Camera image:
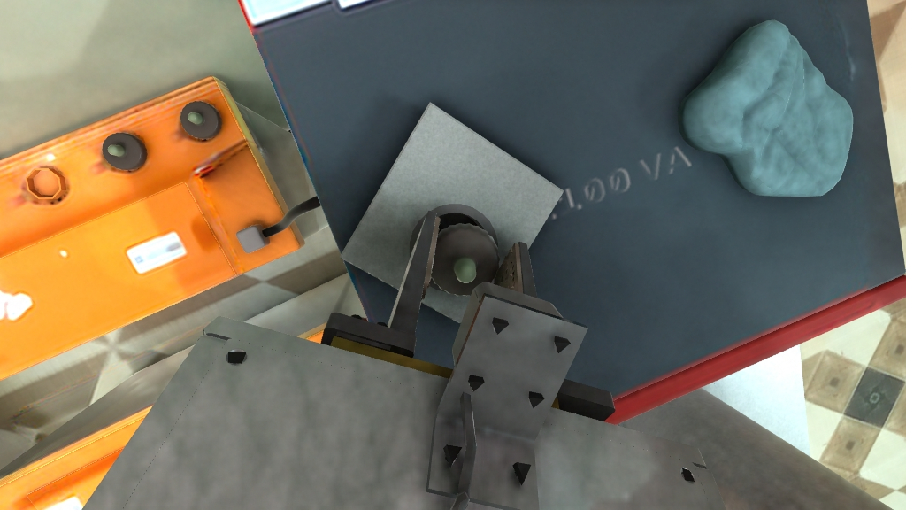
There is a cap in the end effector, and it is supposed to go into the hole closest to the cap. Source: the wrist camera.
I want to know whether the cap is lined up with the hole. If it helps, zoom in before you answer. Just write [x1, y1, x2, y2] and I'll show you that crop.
[380, 160, 530, 310]
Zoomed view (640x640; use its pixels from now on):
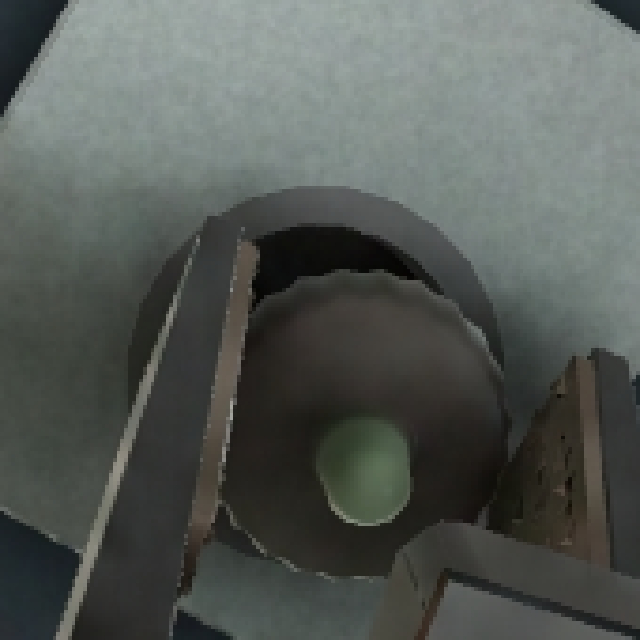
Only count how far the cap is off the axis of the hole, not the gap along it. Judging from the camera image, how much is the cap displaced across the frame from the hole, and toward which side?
3.4 mm toward the right
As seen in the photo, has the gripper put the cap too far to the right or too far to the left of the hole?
It has put it too far to the right.
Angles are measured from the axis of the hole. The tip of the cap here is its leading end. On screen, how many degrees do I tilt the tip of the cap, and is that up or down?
11°, down
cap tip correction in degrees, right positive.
-5
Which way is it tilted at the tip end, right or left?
right
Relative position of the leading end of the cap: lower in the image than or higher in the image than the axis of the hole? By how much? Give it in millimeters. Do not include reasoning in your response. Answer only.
lower, 3.6 mm
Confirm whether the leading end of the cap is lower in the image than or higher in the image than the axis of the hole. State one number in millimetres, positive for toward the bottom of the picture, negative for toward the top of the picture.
3.6
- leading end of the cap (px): (353,414)
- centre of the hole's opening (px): (318,379)
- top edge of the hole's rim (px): (318,224)
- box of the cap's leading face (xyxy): [200, 266, 504, 553]
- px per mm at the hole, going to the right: 8.3
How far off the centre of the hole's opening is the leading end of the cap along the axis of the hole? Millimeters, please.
Unclear when looking along the axis: probably 0 to 9 mm. A look from the side would help.
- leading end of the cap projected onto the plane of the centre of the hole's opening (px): (346,408)
